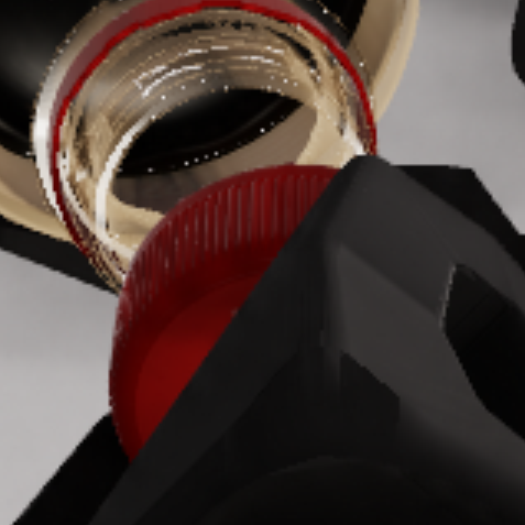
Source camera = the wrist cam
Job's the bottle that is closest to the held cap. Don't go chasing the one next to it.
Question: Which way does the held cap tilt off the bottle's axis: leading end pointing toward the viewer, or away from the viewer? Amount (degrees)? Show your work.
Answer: Leading end at (300, 318)
10 mm back along its center line: (299, 390)
If it were straight, that would be at (324, 378)
The difference has a component of 3.5 px away from the viewer
At about 11.04 px/mm, that's 3.5 / 11.04 = 0.3 mm
Its rear end leans asin(0.3 / 10) = 2° that way, so its leading end points toward the viewer
Final answer: Toward, 2 degrees

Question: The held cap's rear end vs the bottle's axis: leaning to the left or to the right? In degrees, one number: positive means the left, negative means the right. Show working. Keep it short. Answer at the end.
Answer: Leading end at (300, 318)
10 mm back along its center line: (299, 390)
If it were straight, that would be at (324, 378)
The difference has a component of 27.2 px to the left
At about 12.91 px/mm, that's 27.2 / 12.91 = 2.1 mm
Its rear end leans asin(2.1 / 10) = 12° that way, so its leading end points to the right
Final answer: +12

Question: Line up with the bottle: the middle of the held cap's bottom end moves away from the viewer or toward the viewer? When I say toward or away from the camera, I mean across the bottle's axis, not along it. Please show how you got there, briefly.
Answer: Leading end at (300, 318), bottle at (235, 208)
Gap along the axis ≈ 9.7 mm
Pushed straight on, it lands at (279, 266)
Its miss has a component of 69.3 px away from the viewer
Scale that way ≈ 10.3 px/mm
Offset = 69.3 / 10.3 = 6.7 mm
Final answer: Toward

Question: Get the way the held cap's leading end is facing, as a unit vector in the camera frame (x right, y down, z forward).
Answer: [-0.02, -0.44, 0.90]

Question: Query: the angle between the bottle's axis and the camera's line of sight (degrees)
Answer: 26 degrees
